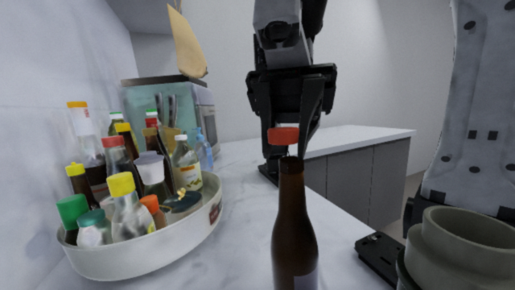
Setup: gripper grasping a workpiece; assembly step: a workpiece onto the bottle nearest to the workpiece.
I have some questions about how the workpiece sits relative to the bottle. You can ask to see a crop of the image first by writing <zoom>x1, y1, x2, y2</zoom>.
<zoom>240, 100, 340, 200</zoom>
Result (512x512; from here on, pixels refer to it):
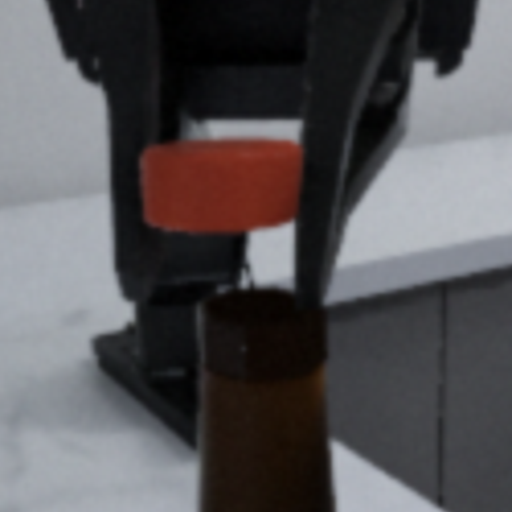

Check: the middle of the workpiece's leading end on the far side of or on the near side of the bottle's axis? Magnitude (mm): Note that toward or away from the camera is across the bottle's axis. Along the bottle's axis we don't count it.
Can't tell exactly from this view: probably between 5.0 mm to the near side and 7.0 mm to the far side. I'd look again from closer, or from another side.

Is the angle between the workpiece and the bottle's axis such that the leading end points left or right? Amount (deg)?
1° left

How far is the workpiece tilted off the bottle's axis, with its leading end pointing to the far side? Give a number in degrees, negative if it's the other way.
-2

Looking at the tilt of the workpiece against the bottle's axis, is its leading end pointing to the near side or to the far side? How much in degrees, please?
2° to the near side
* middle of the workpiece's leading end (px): (221, 218)
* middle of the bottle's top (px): (259, 305)
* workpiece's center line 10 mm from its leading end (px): (220, 166)
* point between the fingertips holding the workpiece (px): (217, 289)
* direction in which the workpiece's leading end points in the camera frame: [0.06, 0.98, 0.19]
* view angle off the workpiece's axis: 79°
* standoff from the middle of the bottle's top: 17.2 mm
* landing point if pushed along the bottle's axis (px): (225, 303)
